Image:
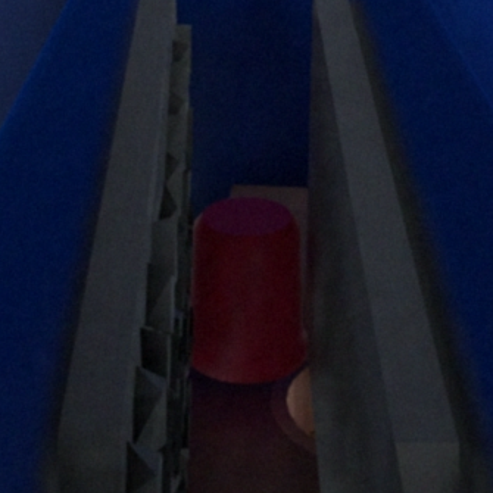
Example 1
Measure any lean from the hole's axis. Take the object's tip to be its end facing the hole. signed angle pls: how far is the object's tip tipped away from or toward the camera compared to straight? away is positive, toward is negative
-4.4°

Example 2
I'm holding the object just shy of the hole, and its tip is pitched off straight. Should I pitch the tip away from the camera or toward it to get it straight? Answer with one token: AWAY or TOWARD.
AWAY

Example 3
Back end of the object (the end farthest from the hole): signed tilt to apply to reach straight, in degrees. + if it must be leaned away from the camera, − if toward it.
-4.4°

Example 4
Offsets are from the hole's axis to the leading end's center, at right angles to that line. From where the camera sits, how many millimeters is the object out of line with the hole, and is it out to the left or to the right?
8.6 mm, to the left

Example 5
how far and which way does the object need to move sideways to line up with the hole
8.6 mm right
